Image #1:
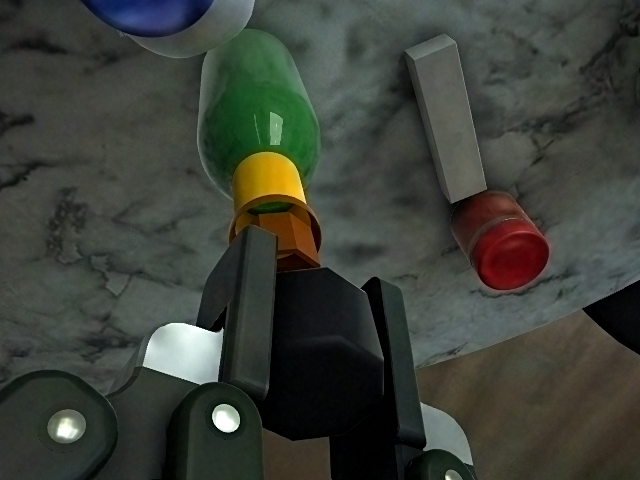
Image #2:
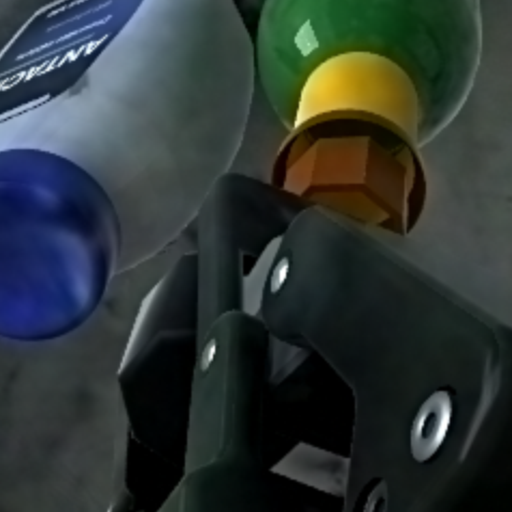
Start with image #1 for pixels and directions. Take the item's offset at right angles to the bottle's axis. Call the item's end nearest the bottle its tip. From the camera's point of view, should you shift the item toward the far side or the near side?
The far side
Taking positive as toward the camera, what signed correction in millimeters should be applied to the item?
-13 mm
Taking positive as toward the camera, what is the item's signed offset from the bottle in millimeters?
+13 mm
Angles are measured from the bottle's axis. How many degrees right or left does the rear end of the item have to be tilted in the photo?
3° right.
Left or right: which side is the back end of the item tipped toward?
Left
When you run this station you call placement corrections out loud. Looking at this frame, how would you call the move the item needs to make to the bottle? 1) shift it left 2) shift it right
1
